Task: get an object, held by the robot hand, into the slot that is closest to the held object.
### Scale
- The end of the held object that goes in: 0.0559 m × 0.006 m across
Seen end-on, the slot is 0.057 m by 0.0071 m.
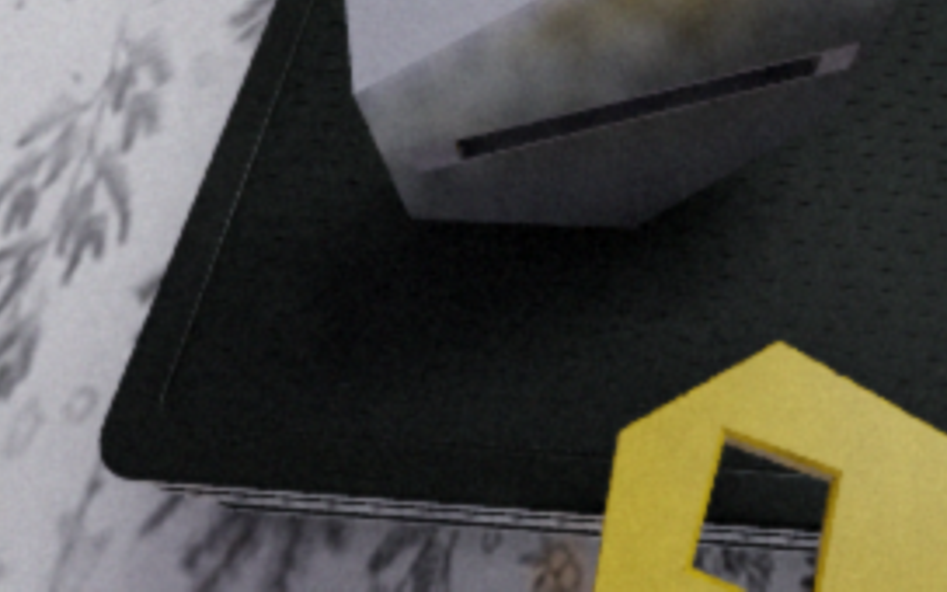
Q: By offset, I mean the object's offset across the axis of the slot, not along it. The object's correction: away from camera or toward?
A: Toward the camera.

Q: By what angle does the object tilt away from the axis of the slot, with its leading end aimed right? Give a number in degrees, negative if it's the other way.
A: -11

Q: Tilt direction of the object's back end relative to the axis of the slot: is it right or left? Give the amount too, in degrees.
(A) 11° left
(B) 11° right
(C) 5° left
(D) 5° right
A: B

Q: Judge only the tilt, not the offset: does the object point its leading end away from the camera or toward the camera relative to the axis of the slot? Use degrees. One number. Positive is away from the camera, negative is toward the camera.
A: 3

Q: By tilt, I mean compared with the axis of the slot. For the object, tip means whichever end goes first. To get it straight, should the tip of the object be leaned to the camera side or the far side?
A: Lean it 3° to the camera side.

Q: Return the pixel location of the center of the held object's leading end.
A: [701, 389]

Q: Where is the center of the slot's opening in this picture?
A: [647, 105]

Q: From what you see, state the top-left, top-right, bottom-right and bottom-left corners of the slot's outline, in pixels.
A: [454, 141], [823, 53], [814, 74], [460, 160]

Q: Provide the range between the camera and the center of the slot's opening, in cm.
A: 14.0 cm

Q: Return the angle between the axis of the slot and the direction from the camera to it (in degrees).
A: 66

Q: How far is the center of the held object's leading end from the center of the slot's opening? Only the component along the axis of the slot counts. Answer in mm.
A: 36.5 mm

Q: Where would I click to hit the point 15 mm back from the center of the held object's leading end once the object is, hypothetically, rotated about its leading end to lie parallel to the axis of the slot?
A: [733, 509]

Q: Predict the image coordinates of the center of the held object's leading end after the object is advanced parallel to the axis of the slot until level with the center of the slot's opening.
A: [637, 155]

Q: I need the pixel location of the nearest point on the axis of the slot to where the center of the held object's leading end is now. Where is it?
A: [721, 359]
